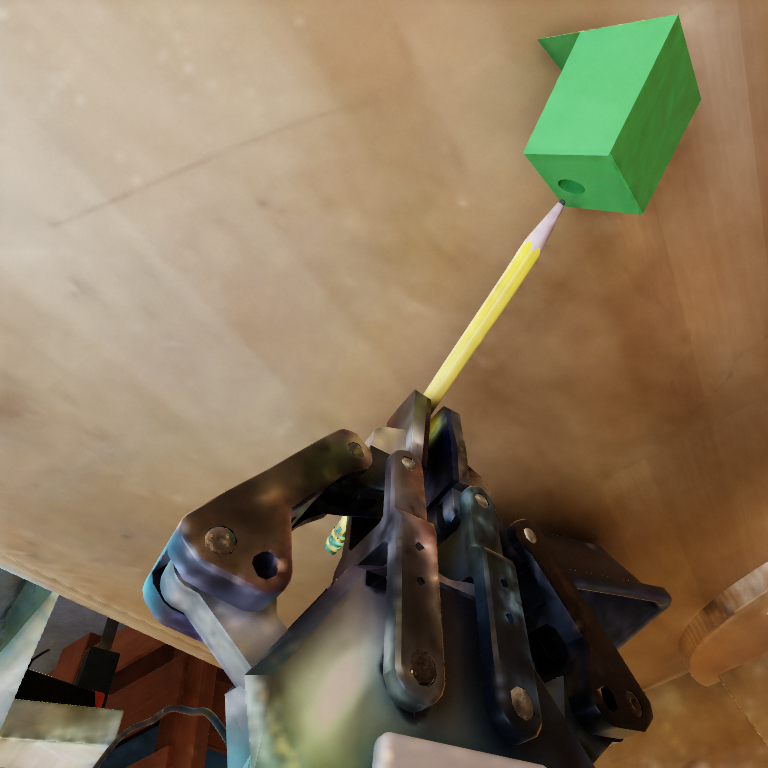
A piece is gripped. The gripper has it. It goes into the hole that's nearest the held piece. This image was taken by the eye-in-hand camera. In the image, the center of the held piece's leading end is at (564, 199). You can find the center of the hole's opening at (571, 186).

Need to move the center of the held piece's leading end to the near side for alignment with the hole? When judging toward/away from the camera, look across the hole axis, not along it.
Yes

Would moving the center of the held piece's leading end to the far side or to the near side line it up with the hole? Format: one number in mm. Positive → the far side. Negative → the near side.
-5.2

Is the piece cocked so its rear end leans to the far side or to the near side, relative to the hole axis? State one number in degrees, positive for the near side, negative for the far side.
-18

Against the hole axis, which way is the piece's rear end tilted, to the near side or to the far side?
Far side

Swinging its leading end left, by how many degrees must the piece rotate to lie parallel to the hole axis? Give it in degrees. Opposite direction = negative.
9

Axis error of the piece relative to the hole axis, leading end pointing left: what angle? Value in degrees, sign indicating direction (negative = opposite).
-9

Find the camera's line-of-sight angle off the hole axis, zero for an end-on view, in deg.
67°

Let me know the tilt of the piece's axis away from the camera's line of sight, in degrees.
86°

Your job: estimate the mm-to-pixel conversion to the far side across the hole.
1.5

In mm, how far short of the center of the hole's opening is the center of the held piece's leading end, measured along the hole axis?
2.2 mm

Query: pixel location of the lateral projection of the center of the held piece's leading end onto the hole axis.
(568, 193)

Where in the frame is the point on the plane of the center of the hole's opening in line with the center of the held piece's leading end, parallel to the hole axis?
(567, 193)
